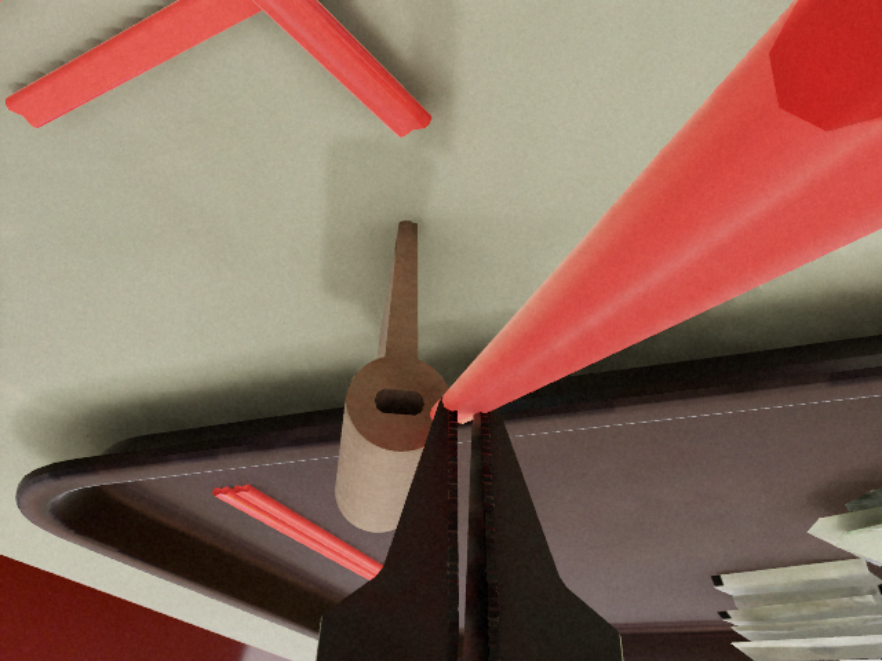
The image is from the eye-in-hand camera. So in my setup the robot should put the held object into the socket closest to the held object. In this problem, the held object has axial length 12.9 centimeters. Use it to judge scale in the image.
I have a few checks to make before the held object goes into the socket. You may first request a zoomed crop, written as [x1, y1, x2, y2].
[320, 270, 580, 530]
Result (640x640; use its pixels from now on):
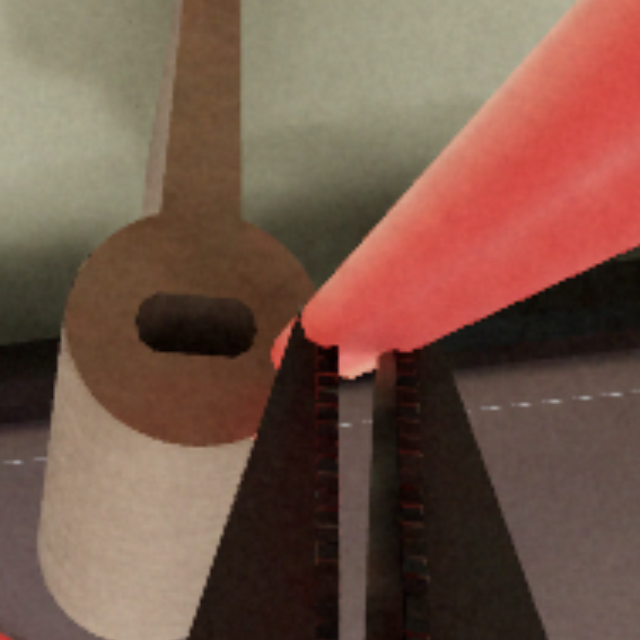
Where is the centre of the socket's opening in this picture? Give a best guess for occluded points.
(196, 324)
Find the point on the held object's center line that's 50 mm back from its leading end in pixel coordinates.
(405, 295)
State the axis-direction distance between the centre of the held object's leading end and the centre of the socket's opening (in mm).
1.5 mm
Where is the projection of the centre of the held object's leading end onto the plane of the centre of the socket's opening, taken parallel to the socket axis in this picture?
(317, 364)
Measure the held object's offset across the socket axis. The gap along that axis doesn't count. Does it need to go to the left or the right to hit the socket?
left
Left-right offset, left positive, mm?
-8.4 mm
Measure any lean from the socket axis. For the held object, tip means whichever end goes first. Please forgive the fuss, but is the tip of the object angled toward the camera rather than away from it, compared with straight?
No
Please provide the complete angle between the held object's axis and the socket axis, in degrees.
21.3°
